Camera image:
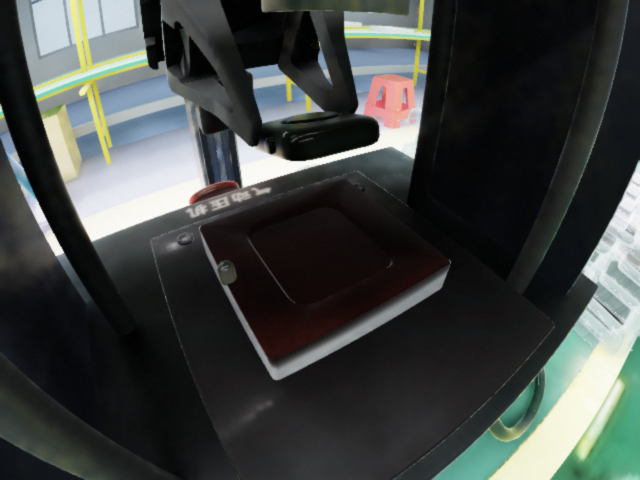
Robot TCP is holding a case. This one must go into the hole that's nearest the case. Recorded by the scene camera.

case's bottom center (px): [313, 144]
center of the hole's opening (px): [317, 242]
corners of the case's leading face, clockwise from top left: [248, 149], [325, 130], [389, 142], [295, 166]
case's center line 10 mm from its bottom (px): [310, 119]
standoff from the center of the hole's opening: 34.9 mm
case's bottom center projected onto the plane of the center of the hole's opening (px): [314, 217]
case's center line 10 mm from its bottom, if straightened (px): [313, 120]

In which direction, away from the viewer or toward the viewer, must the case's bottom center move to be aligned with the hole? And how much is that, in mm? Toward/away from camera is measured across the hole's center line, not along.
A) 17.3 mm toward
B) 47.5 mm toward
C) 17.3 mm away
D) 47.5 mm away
A

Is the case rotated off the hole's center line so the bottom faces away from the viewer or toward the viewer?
toward

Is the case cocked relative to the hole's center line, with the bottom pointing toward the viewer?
yes

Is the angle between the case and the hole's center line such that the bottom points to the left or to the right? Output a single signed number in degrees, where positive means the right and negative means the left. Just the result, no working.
7

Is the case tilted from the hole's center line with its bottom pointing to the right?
yes
